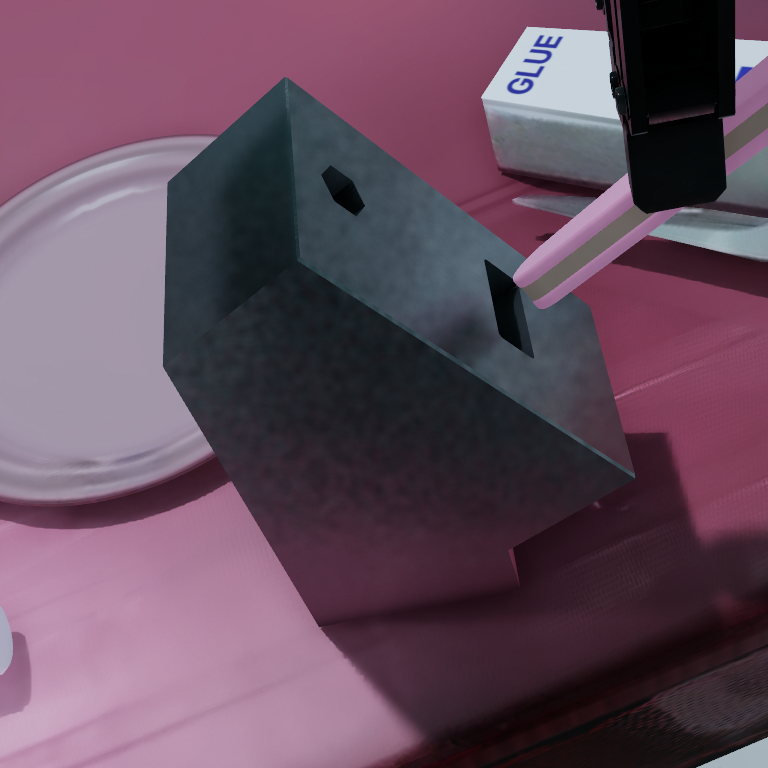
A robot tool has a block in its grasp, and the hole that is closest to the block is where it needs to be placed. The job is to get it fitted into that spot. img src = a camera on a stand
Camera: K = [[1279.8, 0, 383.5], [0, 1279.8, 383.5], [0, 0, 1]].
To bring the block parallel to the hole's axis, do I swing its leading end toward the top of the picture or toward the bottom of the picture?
Up
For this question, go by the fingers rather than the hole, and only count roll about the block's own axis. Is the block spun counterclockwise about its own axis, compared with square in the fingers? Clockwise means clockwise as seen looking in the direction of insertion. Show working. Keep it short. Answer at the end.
Across its leading end, its midline runs from (511, 275) to (540, 306)
Square in the fingers, that would run from (511, 278) to (540, 303)
So it's rolled about 19° clockwise
Final answer: No
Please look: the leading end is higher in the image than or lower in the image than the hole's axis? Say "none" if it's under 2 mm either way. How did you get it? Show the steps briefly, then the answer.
Leading end at (526, 291), hole at (508, 308)
Gap along the axis ≈ 5.9 mm
Pushed straight in, it lands at (506, 304)
Its miss has a component of 4.4 px toward the top of the picture
Scale that way ≈ 4.4 px/mm
Offset = 4.4 / 4.4 = 1.0 mm
Final answer: none
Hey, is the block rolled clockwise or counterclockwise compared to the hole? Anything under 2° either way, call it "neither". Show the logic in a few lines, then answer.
Across its leading end, its midline runs from (511, 275) to (540, 306)
Matched to the hole, that would run from (511, 281) to (540, 300)
So it's rolled about 31° clockwise
Final answer: Clockwise
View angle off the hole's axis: 67°
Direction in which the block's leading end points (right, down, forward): [-0.67, 0.54, 0.51]
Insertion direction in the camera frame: [-0.72, 0.49, 0.49]
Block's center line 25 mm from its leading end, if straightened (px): (615, 229)
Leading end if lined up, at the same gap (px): (529, 294)
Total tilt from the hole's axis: 4°
